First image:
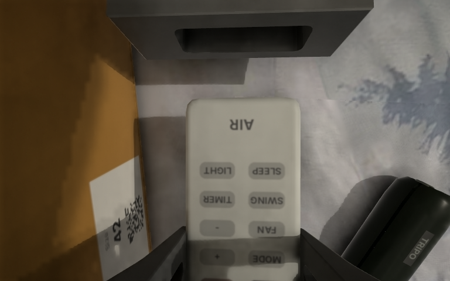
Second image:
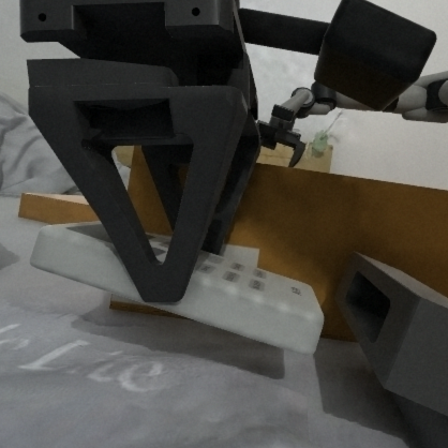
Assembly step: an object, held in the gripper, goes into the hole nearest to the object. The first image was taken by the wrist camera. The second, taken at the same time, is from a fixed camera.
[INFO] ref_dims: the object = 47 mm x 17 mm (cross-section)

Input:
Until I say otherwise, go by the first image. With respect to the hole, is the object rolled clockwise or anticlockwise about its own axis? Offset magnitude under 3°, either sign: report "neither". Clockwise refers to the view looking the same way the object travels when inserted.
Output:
neither
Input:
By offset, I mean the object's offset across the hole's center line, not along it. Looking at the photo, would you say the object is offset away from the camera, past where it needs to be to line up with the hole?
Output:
Yes
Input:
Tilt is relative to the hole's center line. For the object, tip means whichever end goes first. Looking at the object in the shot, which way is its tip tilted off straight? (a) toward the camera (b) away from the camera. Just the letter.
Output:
a
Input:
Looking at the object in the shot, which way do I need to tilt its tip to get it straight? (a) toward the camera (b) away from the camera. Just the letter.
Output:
b
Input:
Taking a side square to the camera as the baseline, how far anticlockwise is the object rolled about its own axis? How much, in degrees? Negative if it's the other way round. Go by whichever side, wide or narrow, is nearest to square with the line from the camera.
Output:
0.4
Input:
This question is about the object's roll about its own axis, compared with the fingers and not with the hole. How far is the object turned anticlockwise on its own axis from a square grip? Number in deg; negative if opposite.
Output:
2.1
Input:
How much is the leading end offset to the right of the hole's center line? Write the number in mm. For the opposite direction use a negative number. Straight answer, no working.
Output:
-0.1
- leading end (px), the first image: x=242, y=99
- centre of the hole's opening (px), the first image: x=242, y=41
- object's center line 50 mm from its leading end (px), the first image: x=242, y=214
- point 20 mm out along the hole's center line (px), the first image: x=242, y=92
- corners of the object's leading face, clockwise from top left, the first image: x=188, y=97, x=297, y=95, x=289, y=102, x=196, y=103
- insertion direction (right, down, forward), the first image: [0.00, -1.00, 0.09]
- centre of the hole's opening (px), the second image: x=363, y=300
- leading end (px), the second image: x=314, y=316
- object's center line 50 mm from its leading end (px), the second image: x=211, y=283
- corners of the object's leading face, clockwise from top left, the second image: x=313, y=286, x=327, y=318, x=315, y=359, x=304, y=315
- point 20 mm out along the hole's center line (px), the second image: x=323, y=283
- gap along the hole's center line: 18.4 mm
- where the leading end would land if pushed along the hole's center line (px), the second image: x=351, y=332
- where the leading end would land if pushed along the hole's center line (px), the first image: x=242, y=58
